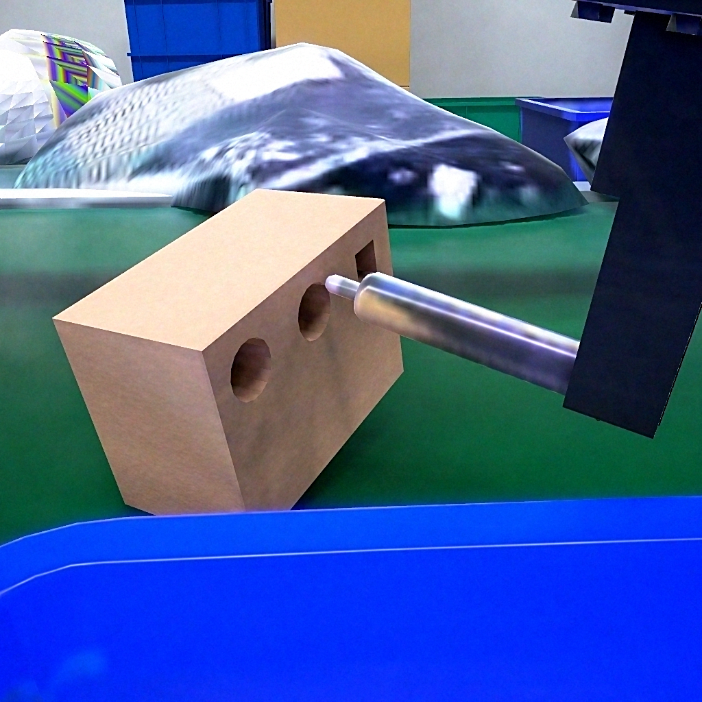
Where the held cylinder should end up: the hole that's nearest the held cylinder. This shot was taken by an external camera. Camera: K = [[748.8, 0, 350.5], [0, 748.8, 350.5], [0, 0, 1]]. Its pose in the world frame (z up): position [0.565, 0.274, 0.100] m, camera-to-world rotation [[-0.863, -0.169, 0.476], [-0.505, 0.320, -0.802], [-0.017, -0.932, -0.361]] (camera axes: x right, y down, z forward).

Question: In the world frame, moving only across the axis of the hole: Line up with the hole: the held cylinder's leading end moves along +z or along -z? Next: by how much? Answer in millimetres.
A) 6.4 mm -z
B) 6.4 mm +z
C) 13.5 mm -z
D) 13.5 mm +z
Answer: A
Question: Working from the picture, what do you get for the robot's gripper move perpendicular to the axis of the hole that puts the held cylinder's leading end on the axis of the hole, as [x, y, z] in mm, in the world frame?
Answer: [0.0, 2.4, -6.4]
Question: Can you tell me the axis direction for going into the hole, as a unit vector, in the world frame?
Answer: [1.00, 0.00, 0.00]
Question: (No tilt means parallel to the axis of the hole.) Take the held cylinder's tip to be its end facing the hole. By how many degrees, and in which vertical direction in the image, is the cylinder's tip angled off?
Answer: 9.8° up
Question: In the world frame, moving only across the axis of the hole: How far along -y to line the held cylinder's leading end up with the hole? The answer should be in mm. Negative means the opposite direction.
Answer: -2.4
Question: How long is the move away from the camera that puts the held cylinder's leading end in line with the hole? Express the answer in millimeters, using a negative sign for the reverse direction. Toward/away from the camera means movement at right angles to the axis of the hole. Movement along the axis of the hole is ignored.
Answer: 0.0
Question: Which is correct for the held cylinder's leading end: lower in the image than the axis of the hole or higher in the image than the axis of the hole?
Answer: higher
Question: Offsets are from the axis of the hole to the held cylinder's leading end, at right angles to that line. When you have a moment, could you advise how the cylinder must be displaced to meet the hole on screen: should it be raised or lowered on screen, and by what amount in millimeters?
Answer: Lowered, 6.8 mm
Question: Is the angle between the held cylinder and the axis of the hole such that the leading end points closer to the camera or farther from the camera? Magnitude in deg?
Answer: closer, 4.9°
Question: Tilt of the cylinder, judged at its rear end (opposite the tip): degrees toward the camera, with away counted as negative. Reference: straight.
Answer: -4.9°
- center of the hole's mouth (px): (314, 311)
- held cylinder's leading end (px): (328, 281)
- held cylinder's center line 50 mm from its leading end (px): (552, 361)
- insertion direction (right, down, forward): [-0.86, -0.17, 0.48]
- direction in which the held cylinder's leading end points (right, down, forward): [-0.86, -0.34, 0.38]
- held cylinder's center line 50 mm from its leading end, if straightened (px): (560, 315)
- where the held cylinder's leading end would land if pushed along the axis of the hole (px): (319, 280)
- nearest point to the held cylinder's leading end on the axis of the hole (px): (323, 313)
